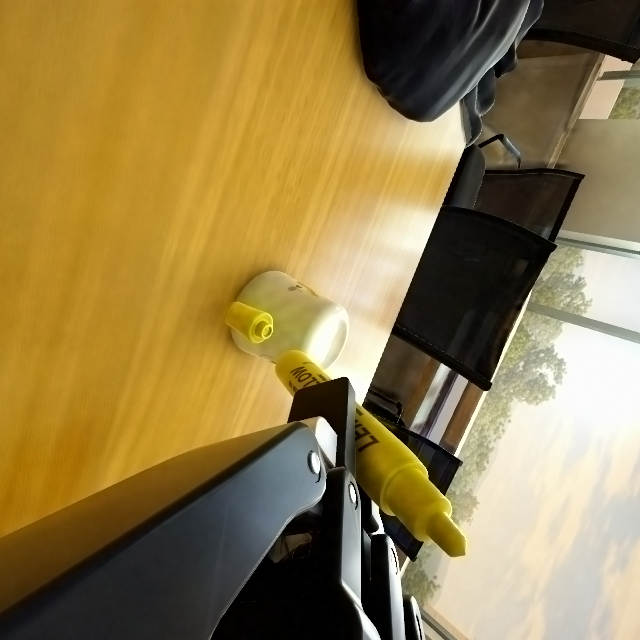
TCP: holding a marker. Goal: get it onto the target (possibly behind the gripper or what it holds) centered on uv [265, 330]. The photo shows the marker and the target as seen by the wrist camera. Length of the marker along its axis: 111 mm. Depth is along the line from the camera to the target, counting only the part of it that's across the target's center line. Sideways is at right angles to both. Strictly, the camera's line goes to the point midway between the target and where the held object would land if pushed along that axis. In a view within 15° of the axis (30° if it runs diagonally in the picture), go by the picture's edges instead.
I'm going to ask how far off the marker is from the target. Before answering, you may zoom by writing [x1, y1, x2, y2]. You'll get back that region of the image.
[210, 280, 360, 430]
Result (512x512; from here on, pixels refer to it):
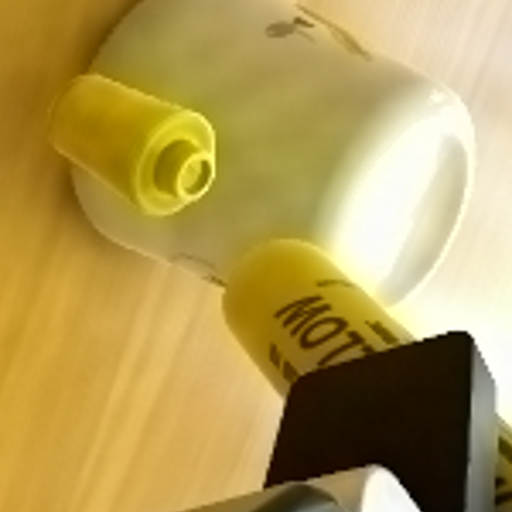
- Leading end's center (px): x=277, y=293

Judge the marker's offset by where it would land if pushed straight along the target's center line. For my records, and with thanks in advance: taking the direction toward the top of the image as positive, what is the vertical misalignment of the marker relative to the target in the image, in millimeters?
-9.4 mm

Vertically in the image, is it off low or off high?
Low
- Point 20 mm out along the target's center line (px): x=276, y=221
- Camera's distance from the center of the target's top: 17.7 cm
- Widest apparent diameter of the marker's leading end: 121 px
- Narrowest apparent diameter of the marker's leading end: 105 px
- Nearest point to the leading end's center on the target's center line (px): x=299, y=233
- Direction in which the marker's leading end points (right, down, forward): [-0.40, -0.22, 0.89]
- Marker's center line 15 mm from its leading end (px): x=312, y=330
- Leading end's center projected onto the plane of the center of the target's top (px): x=168, y=228
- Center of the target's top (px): x=188, y=172

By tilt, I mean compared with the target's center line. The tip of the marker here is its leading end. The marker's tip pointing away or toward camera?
away

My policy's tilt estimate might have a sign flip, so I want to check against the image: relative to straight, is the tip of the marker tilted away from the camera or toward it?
The tip is tilted away from the camera.
